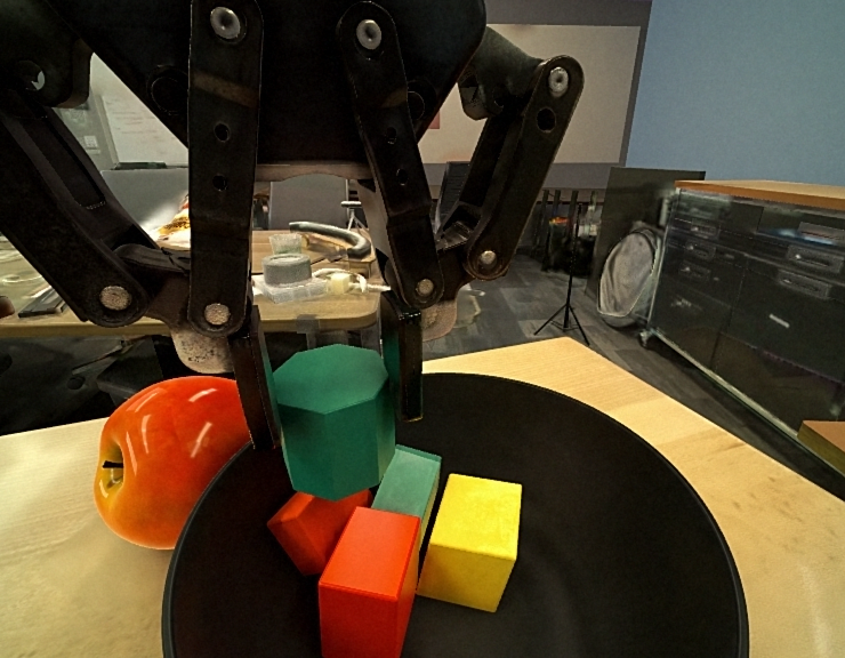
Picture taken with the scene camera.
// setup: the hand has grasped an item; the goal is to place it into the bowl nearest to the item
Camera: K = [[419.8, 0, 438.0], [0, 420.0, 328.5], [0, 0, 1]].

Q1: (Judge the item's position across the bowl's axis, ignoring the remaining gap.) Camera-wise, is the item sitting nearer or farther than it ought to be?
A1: farther

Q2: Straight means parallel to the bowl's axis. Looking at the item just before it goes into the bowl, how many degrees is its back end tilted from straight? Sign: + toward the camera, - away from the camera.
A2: +5.1°

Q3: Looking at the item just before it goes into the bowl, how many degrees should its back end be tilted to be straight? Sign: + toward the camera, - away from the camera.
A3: -5.1°

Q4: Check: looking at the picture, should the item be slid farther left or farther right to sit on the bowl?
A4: Farther right

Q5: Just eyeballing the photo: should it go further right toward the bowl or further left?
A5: It should go further right.

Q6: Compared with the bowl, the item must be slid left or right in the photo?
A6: Right
